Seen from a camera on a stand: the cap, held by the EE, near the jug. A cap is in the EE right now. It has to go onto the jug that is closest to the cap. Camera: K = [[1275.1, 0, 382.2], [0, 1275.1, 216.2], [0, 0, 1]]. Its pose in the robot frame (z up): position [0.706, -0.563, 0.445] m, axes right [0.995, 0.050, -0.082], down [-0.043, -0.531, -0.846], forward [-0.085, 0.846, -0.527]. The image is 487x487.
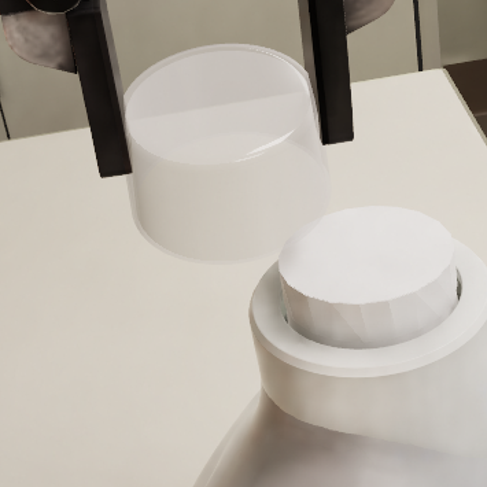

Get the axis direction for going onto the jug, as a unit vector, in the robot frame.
[0.00, 0.00, -1.00]
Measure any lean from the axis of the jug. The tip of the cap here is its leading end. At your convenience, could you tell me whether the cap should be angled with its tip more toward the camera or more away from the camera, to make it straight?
Toward
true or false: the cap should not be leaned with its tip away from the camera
true
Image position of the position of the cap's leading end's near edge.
[237, 264]
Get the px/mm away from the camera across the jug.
2.4
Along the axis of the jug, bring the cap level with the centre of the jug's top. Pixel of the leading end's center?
[240, 245]
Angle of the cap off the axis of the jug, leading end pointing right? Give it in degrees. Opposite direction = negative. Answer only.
-1
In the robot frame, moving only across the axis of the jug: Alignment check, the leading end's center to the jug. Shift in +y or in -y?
-y
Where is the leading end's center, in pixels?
[232, 195]
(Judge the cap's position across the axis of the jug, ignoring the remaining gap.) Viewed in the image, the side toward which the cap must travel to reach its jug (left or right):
Right
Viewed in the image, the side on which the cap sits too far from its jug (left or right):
Left
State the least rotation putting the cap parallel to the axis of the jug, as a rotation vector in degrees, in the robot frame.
[-9, -3, 0]
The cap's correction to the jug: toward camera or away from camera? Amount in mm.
Toward camera, 9.7 mm.
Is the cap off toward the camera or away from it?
away
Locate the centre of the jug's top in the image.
[365, 251]
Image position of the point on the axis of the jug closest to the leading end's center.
[360, 200]
